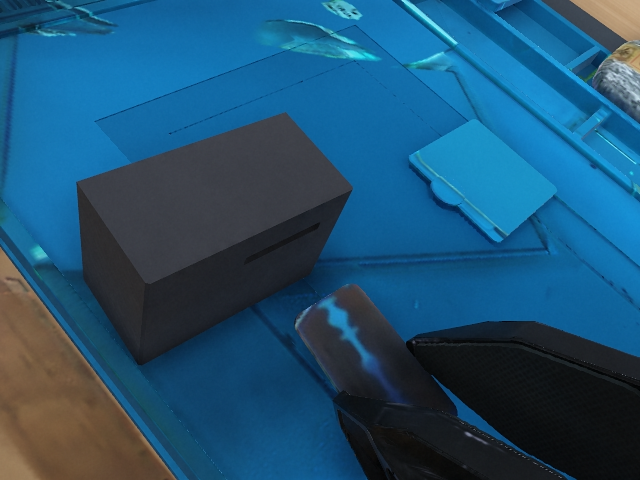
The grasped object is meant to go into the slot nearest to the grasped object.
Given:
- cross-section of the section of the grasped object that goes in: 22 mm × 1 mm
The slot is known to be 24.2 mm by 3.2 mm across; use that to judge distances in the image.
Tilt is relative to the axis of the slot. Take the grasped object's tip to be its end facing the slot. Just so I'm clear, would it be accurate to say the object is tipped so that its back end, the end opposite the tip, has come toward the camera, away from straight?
No
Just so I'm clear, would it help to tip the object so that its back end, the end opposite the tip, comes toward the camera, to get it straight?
Yes
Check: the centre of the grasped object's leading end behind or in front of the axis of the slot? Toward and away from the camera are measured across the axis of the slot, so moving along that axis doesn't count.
In front
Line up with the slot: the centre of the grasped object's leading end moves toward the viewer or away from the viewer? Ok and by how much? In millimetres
5 mm away
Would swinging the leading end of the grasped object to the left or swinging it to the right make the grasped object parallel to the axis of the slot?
Left
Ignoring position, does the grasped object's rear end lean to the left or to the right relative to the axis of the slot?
Left
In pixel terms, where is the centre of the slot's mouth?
[283, 242]
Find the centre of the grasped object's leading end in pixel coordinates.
[323, 298]
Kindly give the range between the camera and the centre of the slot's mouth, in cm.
14.6 cm
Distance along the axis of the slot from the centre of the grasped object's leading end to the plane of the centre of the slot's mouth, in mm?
19 mm
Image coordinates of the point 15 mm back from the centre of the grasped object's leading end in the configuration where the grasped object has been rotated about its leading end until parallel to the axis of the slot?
[363, 348]
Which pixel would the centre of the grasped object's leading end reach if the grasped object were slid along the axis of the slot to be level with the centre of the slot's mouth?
[276, 239]
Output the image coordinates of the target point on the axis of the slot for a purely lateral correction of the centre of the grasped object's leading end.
[329, 299]
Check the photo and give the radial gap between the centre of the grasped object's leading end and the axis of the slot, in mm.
5
